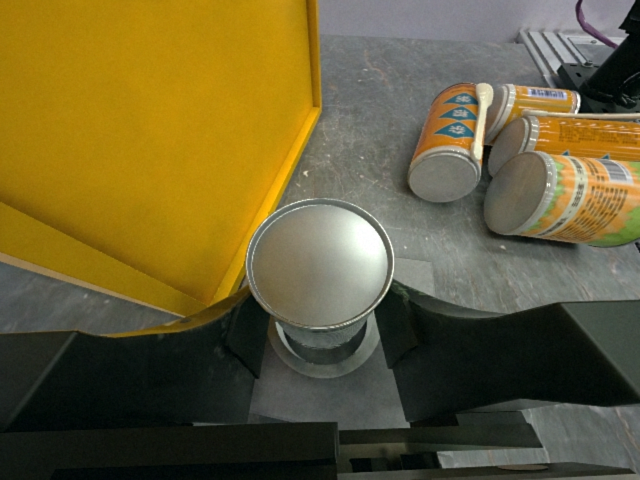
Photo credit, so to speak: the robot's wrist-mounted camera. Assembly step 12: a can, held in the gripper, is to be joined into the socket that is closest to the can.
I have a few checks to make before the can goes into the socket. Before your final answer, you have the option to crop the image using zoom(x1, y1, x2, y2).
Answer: zoom(250, 200, 440, 390)
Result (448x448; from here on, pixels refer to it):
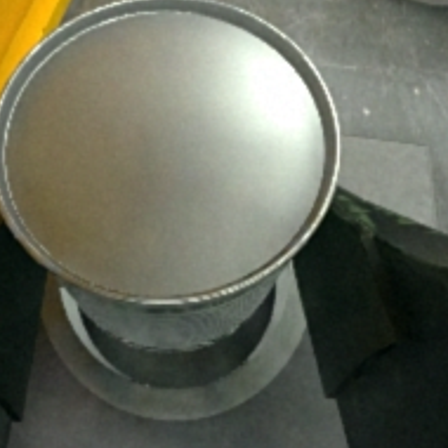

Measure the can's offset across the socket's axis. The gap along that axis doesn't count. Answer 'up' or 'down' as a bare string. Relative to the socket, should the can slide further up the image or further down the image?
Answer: down

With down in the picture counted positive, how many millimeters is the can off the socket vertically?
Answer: -5.9 mm

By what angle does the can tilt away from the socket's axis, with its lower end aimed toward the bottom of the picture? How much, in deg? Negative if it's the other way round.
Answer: 2.5

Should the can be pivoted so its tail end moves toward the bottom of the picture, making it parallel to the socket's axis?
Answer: yes
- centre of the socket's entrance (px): (173, 255)
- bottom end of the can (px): (168, 229)
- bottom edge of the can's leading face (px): (169, 352)
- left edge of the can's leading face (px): (59, 230)
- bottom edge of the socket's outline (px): (174, 389)
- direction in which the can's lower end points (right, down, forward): [0.02, 0.55, 0.83]
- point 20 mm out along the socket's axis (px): (172, 238)

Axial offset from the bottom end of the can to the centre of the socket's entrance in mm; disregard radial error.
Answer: Hard to tell from nearly end-on: roughly 6 to 23 mm. A side view would settle it.
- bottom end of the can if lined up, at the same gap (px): (173, 249)
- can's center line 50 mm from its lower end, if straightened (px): (162, 164)
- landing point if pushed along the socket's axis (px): (169, 236)
